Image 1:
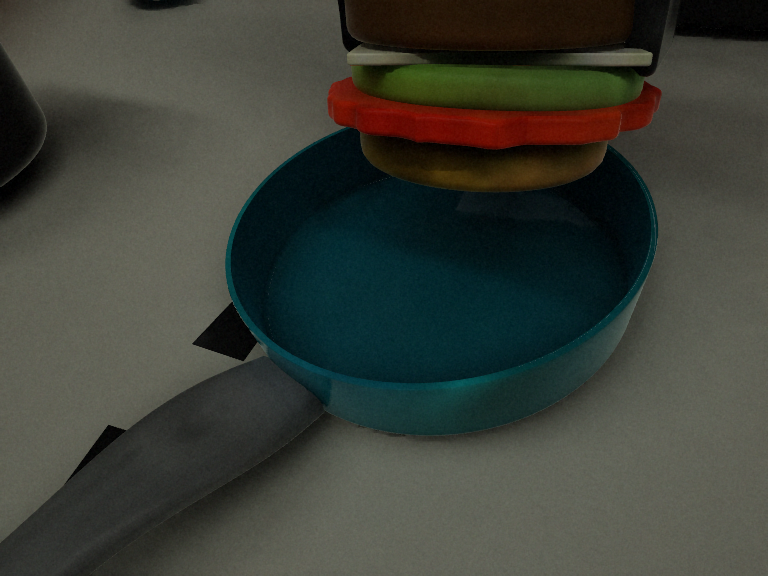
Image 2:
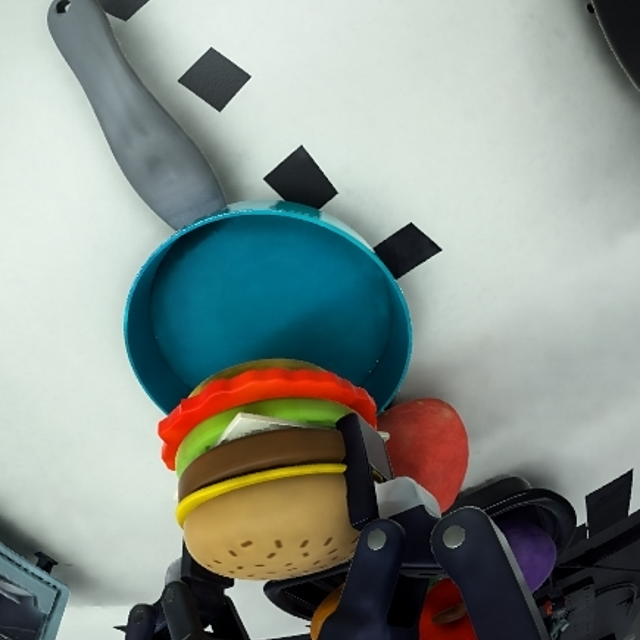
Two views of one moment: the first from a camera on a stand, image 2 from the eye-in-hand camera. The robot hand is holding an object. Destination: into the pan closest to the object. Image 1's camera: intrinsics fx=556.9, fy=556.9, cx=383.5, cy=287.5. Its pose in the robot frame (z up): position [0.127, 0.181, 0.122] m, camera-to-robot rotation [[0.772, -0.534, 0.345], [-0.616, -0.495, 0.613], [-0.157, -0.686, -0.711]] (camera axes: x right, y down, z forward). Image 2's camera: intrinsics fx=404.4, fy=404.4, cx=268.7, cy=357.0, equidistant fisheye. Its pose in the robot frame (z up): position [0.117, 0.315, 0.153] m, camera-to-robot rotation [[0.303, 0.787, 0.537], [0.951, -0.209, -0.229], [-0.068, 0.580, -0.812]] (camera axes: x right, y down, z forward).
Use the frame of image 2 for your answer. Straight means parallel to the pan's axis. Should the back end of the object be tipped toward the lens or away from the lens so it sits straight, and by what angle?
Toward the lens, 12°

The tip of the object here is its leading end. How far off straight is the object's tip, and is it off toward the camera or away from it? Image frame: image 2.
12°, toward the camera
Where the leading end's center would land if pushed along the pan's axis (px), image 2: (266, 387)
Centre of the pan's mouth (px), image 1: (428, 212)
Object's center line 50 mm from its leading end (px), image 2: (285, 530)
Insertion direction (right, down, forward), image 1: [0.16, 0.69, 0.71]
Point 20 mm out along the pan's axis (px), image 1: (420, 149)
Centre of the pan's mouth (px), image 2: (264, 356)
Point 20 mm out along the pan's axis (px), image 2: (259, 389)
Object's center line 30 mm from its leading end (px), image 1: (486, 32)
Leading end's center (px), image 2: (263, 406)
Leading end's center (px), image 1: (478, 157)
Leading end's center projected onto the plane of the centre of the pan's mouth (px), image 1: (479, 191)

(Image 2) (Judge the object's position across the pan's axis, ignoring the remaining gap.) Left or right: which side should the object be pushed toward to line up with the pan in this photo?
left

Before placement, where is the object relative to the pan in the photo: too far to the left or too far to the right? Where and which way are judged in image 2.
It's too far to the right.

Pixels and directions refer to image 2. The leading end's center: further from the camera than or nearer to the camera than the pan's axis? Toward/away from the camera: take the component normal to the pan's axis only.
Further

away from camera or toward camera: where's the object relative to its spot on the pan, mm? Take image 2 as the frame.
away from camera, 15.6 mm
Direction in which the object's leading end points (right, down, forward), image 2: [-0.15, -0.75, 0.65]
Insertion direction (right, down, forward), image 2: [0.07, -0.58, 0.81]

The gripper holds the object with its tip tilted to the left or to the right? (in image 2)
The tip is tilted to the left.

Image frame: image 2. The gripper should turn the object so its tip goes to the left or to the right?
So the tip goes to the right.
